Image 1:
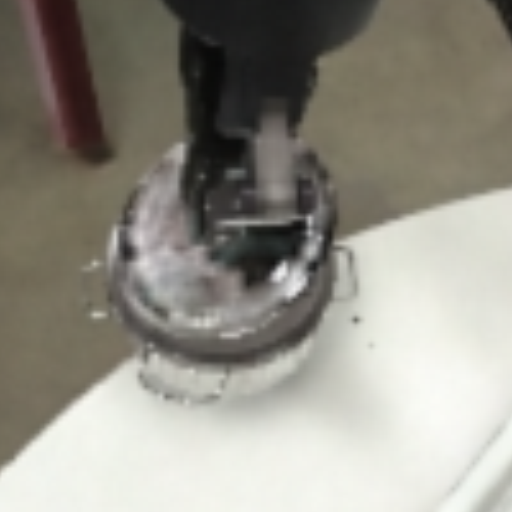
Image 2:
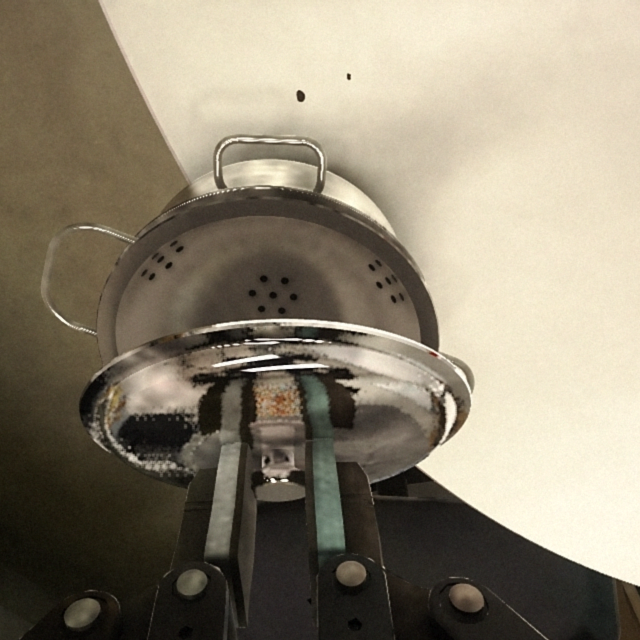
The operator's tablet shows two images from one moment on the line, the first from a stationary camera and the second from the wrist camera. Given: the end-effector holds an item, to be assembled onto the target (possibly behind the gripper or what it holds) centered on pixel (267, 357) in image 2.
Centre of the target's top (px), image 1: (221, 261)
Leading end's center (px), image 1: (223, 230)
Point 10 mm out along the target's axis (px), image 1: (220, 248)
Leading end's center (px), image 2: (277, 423)
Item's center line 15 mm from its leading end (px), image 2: (278, 479)
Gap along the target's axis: 29 mm
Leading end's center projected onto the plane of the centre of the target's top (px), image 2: (281, 353)
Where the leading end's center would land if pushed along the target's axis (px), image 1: (225, 269)
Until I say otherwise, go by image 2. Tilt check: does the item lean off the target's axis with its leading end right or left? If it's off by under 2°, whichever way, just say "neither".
Left
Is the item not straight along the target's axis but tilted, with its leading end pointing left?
Yes
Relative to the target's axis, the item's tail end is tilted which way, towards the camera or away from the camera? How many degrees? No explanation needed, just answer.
Away, 20.8°
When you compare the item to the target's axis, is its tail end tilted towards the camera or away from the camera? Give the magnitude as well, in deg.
Away, 20.8°
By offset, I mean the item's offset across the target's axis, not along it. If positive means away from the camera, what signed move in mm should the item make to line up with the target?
+2 mm
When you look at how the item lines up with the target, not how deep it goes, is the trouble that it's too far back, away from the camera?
No
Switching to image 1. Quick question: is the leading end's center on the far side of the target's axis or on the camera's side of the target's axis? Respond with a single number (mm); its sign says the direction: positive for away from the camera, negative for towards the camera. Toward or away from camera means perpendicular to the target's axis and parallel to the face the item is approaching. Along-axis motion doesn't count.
-4
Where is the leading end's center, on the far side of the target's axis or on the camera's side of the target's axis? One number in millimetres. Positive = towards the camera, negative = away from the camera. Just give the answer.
4
